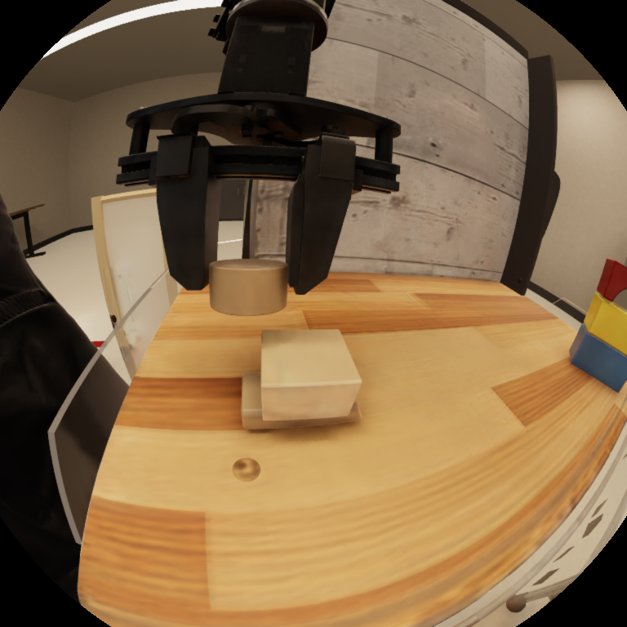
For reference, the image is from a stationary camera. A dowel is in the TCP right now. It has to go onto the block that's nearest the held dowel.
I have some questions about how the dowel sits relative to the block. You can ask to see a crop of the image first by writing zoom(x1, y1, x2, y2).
zoom(60, 160, 360, 460)
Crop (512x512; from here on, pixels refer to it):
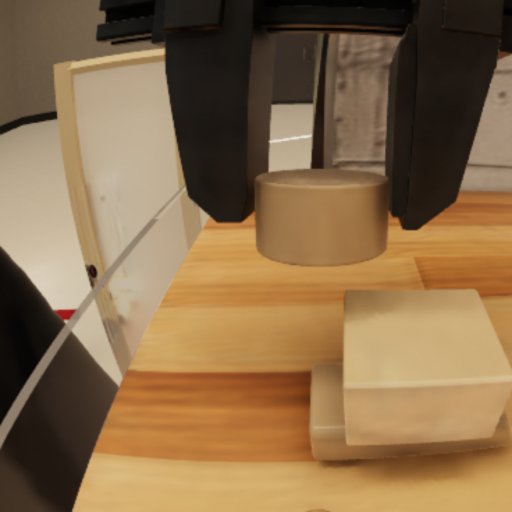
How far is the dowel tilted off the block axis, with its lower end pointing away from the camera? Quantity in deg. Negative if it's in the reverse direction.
-10
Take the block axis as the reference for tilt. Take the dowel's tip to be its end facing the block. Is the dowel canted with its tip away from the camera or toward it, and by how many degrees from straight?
Tip toward the camera, 10°
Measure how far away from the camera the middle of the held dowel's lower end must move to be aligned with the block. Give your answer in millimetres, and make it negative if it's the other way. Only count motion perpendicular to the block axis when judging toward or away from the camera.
-15.0
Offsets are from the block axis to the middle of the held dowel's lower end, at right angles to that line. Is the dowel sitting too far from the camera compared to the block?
Yes
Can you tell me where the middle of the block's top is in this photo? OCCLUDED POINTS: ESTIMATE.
(421, 329)
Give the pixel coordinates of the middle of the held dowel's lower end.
(321, 246)
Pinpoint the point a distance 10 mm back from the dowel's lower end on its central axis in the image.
(322, 198)
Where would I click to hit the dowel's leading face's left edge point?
(258, 244)
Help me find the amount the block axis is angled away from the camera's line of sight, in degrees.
53
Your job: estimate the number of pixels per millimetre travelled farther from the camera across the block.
3.2
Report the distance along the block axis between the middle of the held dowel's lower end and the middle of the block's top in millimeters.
9.3 mm
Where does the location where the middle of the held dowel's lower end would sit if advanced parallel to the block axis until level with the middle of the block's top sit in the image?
(322, 285)
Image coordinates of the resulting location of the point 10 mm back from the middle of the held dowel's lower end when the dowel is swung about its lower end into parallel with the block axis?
(320, 200)
